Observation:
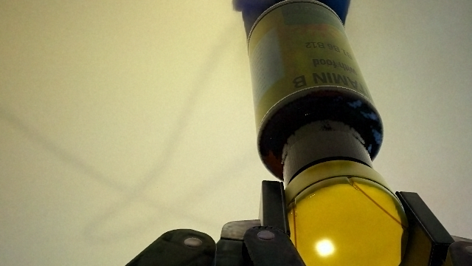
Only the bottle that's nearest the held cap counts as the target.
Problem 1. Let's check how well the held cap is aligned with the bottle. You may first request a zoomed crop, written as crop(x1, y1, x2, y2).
crop(230, 86, 410, 266)
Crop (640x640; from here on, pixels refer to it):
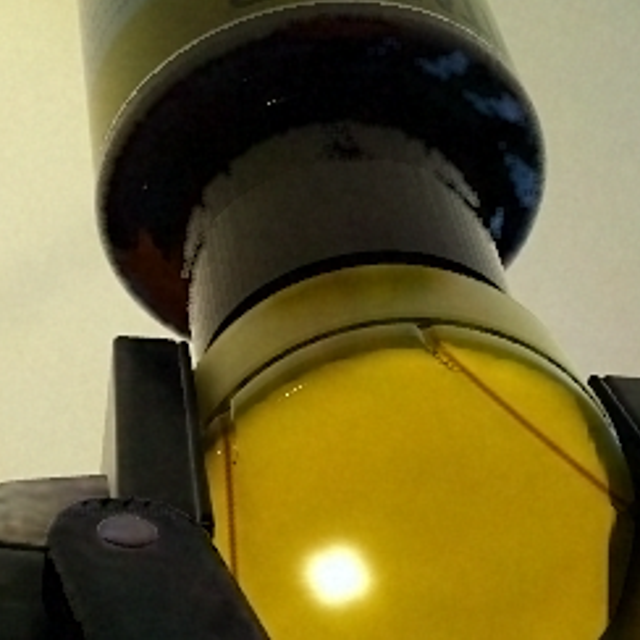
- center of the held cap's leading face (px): [377, 452]
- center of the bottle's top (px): [361, 369]
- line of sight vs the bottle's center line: 48°
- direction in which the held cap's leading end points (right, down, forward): [0.02, -0.37, 0.93]
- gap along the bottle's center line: 10.5 mm
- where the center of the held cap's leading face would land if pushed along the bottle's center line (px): [358, 371]
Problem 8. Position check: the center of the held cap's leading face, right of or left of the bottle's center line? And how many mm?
left, 0.4 mm
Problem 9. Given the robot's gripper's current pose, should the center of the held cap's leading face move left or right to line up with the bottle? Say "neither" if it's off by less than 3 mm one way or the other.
neither
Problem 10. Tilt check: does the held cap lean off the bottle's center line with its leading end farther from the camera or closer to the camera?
farther
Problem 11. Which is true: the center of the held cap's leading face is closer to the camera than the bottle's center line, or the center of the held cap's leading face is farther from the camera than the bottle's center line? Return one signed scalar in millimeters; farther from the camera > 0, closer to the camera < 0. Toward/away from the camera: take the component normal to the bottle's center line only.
0.2
